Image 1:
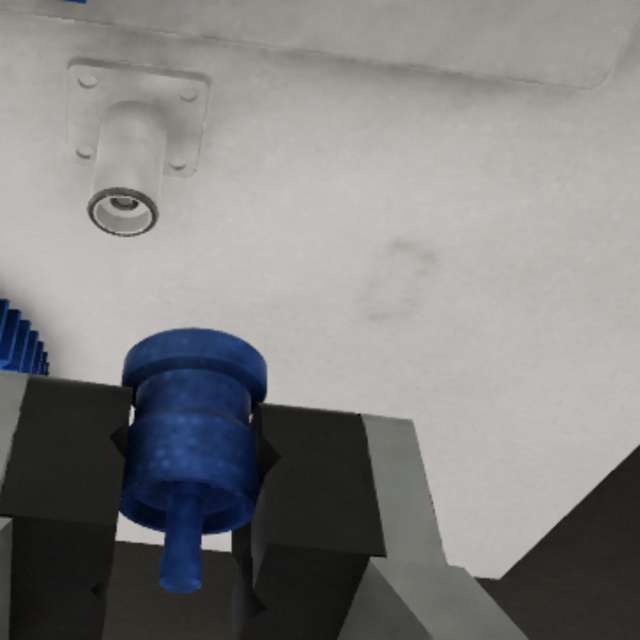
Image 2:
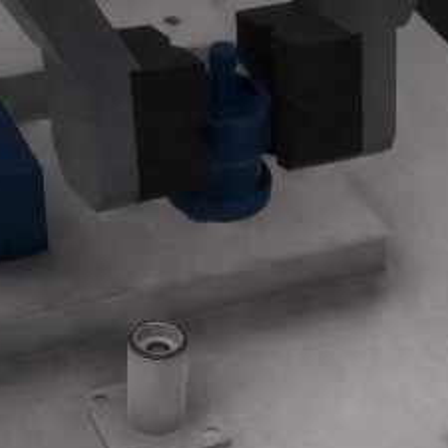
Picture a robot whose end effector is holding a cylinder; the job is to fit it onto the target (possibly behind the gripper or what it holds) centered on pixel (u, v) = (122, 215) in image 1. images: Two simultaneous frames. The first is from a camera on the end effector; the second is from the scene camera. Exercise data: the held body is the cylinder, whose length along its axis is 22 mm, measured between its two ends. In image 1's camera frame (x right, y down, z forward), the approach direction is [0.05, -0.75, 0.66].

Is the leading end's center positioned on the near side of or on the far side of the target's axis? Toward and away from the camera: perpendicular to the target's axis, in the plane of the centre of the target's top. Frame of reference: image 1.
Near side

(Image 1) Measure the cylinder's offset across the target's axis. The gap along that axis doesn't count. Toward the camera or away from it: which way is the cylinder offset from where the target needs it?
Toward

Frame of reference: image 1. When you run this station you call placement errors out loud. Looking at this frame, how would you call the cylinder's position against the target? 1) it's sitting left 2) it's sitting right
2

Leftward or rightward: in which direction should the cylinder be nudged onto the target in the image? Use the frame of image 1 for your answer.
Leftward

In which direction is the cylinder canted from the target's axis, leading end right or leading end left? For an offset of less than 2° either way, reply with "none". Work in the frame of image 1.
none

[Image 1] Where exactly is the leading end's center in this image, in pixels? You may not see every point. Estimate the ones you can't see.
[195, 364]

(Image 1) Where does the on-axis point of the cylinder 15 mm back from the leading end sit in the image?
[186, 507]

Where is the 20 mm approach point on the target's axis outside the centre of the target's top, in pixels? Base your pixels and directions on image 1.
[101, 361]

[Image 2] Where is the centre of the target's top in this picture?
[157, 337]

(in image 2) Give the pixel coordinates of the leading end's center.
[217, 192]

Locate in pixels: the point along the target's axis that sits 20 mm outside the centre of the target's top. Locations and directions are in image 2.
[159, 223]

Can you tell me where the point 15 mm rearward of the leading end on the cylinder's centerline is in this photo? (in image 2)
[222, 96]

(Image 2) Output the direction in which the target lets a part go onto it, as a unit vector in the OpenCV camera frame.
[-0.13, 0.73, 0.67]

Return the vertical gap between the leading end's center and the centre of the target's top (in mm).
21

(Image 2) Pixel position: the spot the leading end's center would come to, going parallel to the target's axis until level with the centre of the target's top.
[212, 311]

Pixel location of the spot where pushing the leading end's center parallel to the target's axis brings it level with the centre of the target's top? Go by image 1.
[205, 210]
